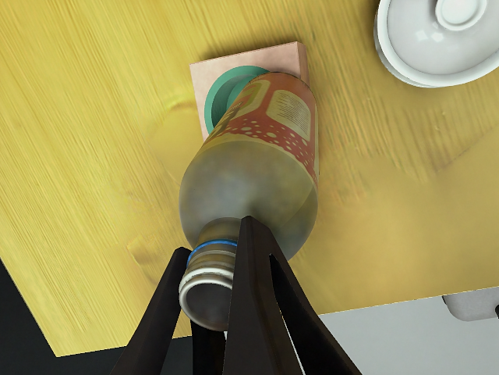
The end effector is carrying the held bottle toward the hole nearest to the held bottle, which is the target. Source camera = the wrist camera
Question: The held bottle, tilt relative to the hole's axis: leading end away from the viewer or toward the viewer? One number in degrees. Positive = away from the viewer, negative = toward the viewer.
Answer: 4
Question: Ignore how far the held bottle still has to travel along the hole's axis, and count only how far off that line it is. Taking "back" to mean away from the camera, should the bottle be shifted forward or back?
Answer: back
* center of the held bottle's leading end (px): [276, 113]
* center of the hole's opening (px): [247, 116]
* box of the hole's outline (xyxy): [211, 74, 286, 155]
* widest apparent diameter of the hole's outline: 82 px
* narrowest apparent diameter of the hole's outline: 75 px
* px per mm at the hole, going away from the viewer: 1.1
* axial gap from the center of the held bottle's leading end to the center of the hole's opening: 10.9 mm
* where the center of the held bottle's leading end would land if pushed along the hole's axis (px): [279, 112]
